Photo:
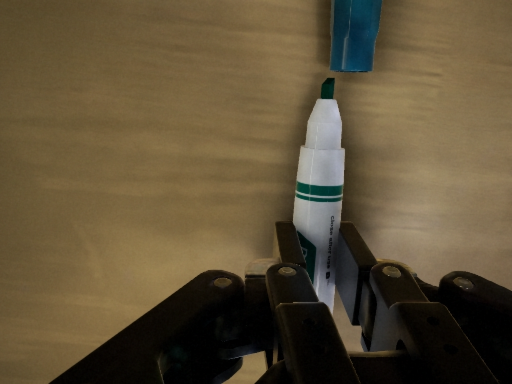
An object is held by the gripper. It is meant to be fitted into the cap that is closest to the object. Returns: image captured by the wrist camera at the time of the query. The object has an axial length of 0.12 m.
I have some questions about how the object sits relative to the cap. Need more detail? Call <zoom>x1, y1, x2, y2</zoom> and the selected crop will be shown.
<zoom>240, 60, 360, 180</zoom>
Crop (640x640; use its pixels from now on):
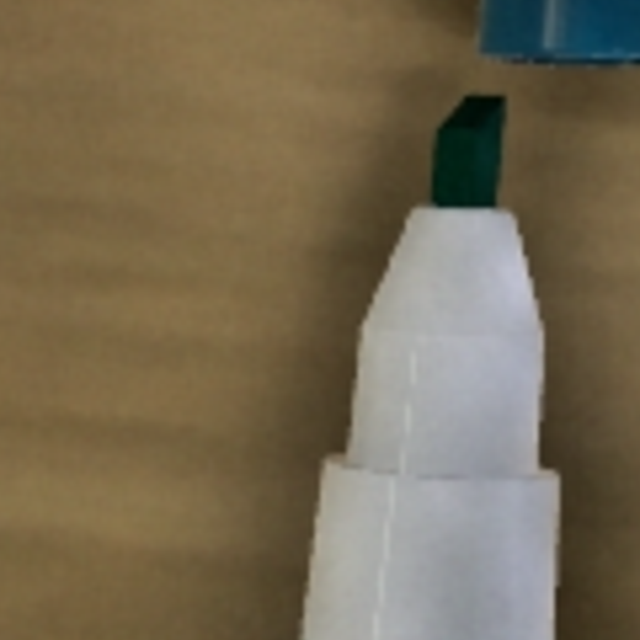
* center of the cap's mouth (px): [591, 61]
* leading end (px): [478, 92]
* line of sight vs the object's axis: 87°
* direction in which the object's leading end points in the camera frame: [0.05, -0.98, -0.20]
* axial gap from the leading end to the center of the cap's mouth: 2.1 mm
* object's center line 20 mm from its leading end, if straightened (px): [457, 398]
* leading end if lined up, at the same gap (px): [588, 95]
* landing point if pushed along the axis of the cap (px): [480, 59]

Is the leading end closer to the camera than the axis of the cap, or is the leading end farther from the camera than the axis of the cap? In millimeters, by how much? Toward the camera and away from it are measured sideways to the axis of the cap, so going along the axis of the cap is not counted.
Unclear from this view: somewhere between 19.0 mm closer and 8.0 mm farther. A closer look or another angle would help.

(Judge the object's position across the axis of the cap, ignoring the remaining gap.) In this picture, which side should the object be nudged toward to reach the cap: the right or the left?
It should be nudged toward the right.

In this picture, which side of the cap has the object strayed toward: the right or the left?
It has strayed toward the left.

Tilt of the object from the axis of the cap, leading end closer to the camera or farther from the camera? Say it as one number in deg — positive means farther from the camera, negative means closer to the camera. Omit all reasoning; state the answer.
1

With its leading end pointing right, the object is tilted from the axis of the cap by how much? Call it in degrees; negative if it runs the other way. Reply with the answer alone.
1
